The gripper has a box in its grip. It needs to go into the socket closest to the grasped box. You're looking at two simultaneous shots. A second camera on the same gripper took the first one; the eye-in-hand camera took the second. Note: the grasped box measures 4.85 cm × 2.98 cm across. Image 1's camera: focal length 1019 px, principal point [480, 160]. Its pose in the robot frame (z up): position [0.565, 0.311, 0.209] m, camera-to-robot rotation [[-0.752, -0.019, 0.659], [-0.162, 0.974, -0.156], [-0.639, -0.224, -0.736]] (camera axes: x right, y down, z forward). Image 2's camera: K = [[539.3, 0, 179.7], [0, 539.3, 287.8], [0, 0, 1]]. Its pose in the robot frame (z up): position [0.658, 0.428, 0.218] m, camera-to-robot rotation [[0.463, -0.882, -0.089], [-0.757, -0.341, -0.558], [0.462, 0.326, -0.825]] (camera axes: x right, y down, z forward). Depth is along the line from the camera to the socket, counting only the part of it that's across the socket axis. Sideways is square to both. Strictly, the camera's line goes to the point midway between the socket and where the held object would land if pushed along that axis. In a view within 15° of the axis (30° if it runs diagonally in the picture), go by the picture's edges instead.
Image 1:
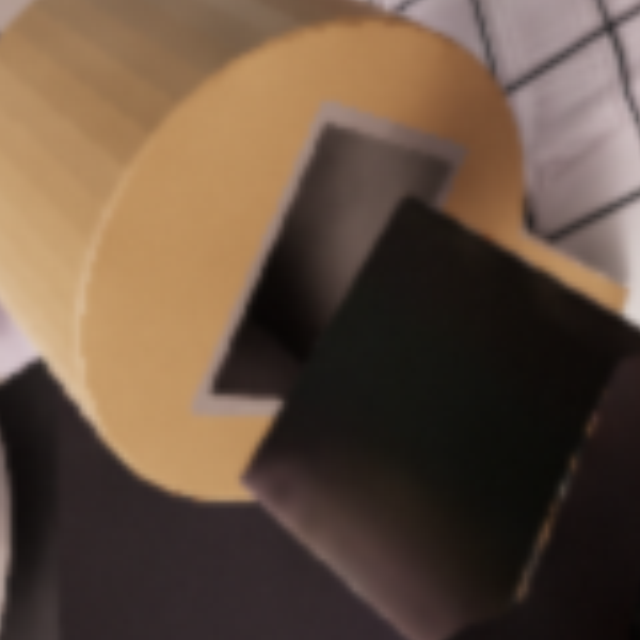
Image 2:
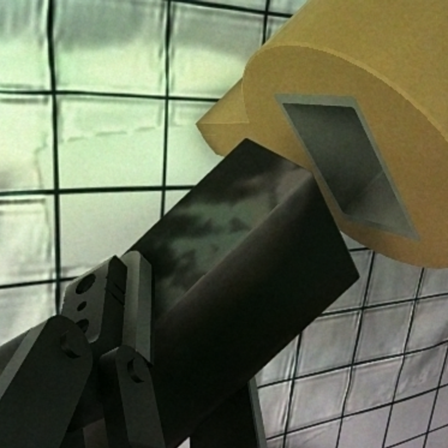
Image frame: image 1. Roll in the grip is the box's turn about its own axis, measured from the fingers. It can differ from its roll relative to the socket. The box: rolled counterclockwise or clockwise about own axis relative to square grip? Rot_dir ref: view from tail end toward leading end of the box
clockwise
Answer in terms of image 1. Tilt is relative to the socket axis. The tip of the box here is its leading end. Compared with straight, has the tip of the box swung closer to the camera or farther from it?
closer
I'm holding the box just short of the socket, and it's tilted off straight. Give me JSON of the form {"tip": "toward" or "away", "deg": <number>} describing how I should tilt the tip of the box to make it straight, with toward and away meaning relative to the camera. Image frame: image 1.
{"tip": "away", "deg": 5}
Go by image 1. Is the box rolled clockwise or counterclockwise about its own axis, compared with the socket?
clockwise
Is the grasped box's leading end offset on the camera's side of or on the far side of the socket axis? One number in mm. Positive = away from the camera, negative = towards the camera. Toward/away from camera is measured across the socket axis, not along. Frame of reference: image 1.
-3.1
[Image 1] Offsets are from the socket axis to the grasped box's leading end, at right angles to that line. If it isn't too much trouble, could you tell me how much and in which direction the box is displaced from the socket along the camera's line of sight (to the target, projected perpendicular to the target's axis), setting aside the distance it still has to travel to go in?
3.1 mm toward the camera
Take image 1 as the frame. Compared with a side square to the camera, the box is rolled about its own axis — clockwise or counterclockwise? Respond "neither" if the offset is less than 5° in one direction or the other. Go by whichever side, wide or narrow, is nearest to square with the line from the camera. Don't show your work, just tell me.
counterclockwise
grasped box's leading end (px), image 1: [377, 351]
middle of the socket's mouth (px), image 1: [337, 272]
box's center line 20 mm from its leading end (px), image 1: [468, 416]
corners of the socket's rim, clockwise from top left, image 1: [326, 119], [453, 162], [346, 404], [207, 395]
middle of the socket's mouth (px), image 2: [347, 168]
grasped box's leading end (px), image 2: [307, 208]
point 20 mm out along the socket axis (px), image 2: [305, 213]
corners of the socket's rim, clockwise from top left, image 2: [281, 102], [353, 107], [413, 233], [343, 213]
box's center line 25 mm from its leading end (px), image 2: [245, 266]
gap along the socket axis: 21.2 mm
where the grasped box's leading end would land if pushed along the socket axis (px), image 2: [353, 159]
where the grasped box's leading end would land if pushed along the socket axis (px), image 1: [304, 292]
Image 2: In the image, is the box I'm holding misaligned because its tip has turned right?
Yes
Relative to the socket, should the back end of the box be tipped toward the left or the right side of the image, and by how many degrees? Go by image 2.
Toward the right side, 3 degrees
